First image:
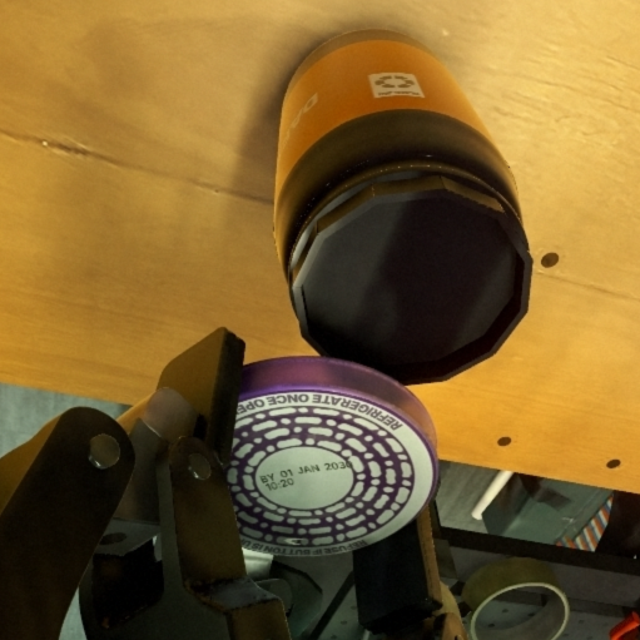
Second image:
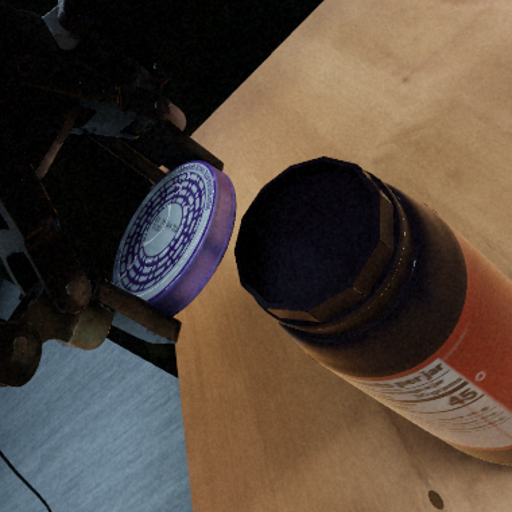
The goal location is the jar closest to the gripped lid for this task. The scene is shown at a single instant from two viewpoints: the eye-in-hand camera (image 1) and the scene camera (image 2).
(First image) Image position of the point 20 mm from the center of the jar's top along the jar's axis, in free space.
[426, 352]
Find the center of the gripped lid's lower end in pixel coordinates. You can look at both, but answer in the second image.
[177, 238]
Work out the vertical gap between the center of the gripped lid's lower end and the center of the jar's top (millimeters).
19 mm
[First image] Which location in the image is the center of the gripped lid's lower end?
[305, 453]
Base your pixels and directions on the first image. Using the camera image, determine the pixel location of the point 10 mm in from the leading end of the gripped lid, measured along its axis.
[304, 485]
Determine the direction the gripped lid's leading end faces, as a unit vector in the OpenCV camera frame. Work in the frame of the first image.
[-0.04, -0.62, 0.78]
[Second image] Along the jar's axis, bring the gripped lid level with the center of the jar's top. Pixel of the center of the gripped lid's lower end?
[209, 259]
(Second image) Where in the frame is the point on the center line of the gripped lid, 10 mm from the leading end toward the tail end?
[159, 226]
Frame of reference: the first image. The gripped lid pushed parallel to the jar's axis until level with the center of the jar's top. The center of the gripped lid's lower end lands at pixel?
[305, 401]
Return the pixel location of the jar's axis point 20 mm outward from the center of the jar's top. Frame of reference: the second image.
[258, 197]
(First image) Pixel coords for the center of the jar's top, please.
[413, 299]
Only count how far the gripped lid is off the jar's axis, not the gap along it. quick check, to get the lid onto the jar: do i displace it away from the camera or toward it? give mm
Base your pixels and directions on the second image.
toward the camera, 32 mm
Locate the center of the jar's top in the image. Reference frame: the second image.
[296, 226]
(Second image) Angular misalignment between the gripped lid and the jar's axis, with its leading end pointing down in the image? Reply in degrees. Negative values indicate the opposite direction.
-1
